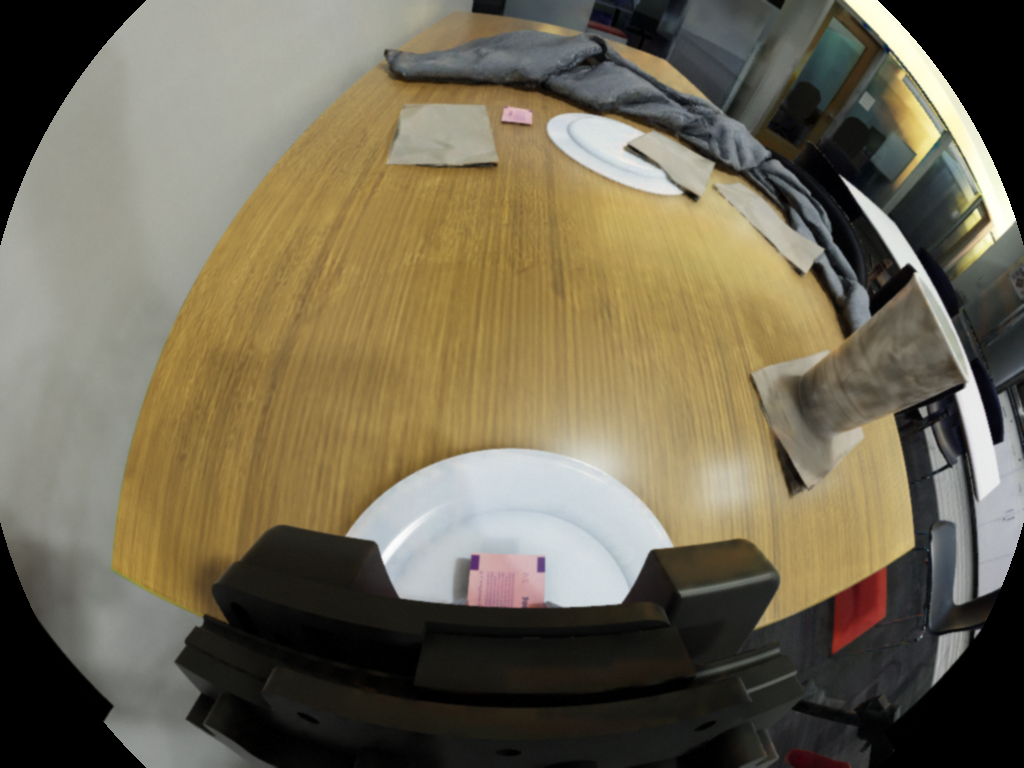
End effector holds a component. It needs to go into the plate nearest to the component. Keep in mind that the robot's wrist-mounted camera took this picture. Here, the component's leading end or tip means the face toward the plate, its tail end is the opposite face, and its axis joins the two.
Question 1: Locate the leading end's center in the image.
(505, 619)
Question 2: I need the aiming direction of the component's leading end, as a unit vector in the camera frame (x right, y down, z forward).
[-0.02, 0.42, 0.91]
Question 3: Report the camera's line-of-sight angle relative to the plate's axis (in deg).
19°
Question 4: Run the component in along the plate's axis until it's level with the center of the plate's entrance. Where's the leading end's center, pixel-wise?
(502, 615)
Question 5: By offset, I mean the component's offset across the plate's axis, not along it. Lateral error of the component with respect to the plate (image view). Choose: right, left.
Left
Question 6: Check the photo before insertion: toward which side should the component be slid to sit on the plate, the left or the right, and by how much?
The right, 8.5 mm
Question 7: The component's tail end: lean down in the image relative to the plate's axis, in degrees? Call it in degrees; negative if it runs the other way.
0
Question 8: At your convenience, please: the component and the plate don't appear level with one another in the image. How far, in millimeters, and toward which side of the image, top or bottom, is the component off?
Toward the top, 11.5 mm
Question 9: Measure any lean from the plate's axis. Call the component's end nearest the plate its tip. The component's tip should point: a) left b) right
a
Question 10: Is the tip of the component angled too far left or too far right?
Too far right
